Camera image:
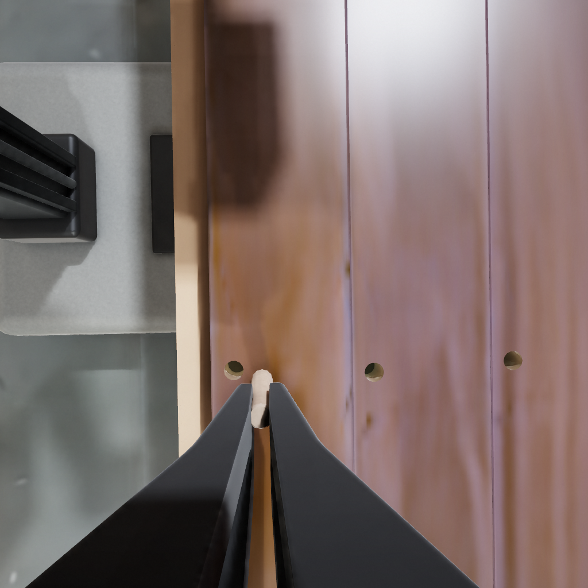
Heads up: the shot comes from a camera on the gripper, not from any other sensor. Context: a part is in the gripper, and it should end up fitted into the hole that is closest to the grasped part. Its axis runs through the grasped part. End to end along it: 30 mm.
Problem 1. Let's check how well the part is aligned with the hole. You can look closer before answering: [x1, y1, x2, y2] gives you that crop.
[210, 300, 320, 410]
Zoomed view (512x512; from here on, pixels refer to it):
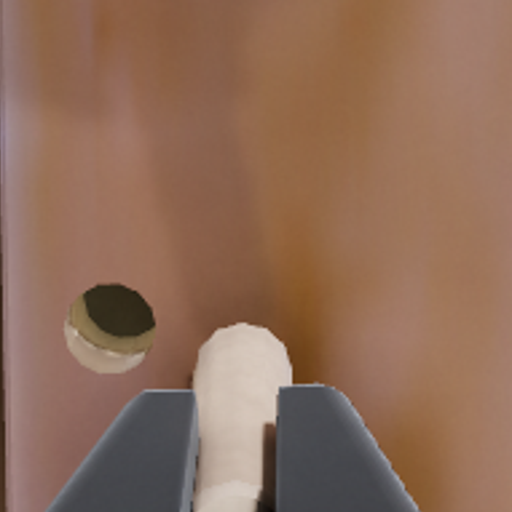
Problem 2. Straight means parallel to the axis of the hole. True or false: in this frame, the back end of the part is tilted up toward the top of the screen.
False
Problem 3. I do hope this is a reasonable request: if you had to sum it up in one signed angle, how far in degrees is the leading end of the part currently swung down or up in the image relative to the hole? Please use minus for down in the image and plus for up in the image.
+4.9°
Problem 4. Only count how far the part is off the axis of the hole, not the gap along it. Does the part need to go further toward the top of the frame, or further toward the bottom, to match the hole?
Further toward the top
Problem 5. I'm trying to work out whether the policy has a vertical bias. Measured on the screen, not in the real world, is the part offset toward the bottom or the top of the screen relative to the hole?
Bottom
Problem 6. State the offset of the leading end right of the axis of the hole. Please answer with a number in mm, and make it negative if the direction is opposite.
8.0
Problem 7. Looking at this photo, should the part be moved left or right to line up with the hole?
It should be moved left.
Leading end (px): [243, 367]
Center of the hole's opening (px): [110, 328]
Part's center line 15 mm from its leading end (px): [239, 445]
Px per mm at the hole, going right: 16.8
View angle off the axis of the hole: 10.6°
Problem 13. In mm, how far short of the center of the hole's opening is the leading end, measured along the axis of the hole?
Can't tell exactly from nearly end-on: probably 0 to 12 mm. A side view would settle it.
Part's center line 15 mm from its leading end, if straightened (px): [236, 420]
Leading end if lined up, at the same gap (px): [106, 336]
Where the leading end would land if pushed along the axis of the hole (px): [244, 358]
